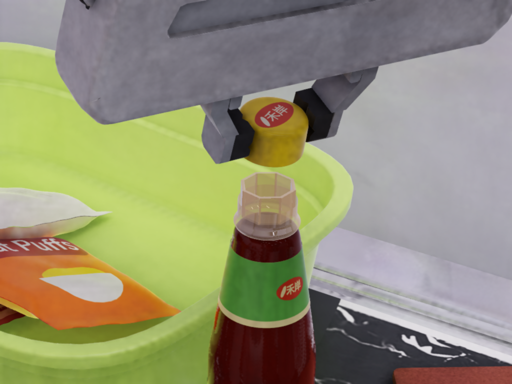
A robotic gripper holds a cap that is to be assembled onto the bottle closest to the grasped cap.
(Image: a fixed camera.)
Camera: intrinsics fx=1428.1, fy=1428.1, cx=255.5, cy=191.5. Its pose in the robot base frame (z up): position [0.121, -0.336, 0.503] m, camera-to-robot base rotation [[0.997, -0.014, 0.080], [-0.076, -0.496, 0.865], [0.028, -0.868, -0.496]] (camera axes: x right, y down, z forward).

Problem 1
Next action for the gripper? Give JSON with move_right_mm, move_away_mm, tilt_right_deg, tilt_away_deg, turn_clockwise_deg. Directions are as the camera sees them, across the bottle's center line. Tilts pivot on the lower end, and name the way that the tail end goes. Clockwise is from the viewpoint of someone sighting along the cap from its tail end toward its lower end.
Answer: {"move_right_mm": 0.3, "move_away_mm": 0.1, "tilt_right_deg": -6, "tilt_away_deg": 9, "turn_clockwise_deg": 0}

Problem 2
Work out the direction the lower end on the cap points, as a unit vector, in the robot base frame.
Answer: [-0.09, 0.16, -0.98]

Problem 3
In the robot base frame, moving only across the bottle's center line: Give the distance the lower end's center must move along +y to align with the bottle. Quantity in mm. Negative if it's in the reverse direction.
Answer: 0.1

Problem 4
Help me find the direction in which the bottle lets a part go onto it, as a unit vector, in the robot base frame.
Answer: [0.00, 0.00, -1.00]

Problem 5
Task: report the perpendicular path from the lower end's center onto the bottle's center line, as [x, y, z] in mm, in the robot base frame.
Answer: [0.3, 0.1, 0.0]

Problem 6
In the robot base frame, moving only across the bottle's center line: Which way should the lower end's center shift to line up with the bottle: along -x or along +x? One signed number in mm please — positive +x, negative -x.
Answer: 0.3

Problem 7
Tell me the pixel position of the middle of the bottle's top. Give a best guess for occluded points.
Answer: (267, 184)

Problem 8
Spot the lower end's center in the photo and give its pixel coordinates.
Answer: (268, 146)

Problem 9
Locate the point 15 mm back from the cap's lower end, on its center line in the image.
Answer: (273, 118)

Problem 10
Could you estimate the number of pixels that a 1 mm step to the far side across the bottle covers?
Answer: 1.1

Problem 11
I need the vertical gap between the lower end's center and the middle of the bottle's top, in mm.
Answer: 19.7 mm

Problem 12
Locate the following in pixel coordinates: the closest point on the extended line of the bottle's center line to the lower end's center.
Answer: (269, 145)

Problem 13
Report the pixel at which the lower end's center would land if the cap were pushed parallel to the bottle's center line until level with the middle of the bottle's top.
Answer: (267, 184)

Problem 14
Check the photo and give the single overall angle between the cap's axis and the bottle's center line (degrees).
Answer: 11 degrees

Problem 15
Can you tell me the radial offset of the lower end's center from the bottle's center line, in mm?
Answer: 0.3 mm
